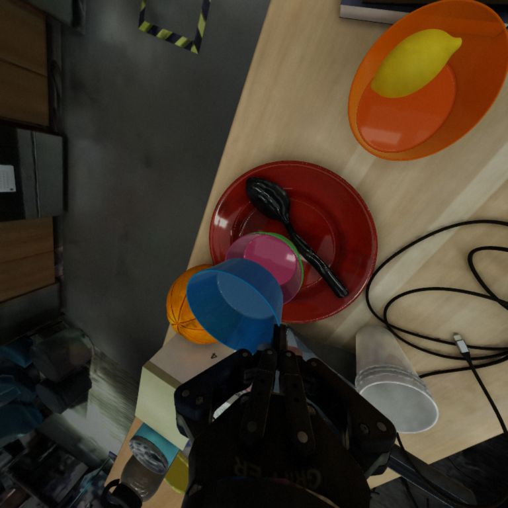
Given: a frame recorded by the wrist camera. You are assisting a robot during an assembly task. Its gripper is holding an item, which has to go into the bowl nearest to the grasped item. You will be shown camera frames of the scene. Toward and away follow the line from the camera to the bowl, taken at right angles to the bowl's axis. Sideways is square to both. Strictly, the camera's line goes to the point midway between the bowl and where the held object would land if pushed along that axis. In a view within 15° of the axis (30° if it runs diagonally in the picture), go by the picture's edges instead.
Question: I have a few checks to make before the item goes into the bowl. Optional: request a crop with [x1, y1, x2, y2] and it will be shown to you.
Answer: [170, 220, 330, 380]
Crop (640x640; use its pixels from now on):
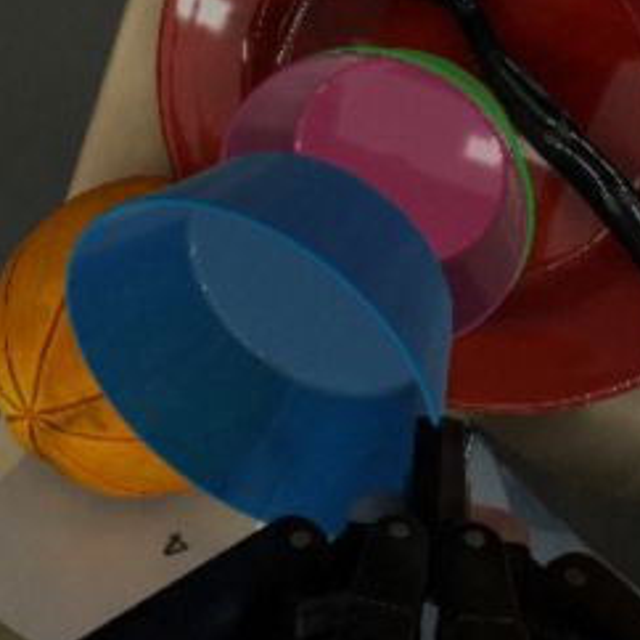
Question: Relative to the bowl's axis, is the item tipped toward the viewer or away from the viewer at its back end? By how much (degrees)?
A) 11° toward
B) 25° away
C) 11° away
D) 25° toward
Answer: C
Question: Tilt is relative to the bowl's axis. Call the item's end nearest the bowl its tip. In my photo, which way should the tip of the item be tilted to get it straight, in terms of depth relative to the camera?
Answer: Away from the camera
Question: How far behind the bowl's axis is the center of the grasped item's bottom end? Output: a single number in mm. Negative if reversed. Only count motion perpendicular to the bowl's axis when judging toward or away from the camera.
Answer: 6.9
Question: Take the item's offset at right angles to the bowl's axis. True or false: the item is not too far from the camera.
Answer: False
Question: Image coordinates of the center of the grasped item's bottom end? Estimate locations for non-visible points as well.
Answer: (313, 278)
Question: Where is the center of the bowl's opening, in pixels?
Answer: (361, 209)
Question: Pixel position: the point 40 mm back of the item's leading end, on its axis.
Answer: (250, 362)
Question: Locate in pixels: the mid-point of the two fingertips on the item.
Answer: (436, 451)
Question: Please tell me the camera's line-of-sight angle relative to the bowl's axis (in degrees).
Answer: 31°
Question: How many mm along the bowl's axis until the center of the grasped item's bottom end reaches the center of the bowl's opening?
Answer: 42.0 mm
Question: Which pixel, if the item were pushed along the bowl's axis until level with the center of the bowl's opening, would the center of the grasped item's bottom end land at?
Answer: (354, 224)
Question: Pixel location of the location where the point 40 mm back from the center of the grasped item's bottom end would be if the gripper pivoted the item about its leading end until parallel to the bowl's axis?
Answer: (261, 347)
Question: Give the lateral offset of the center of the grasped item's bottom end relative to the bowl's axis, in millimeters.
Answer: 7.0 mm
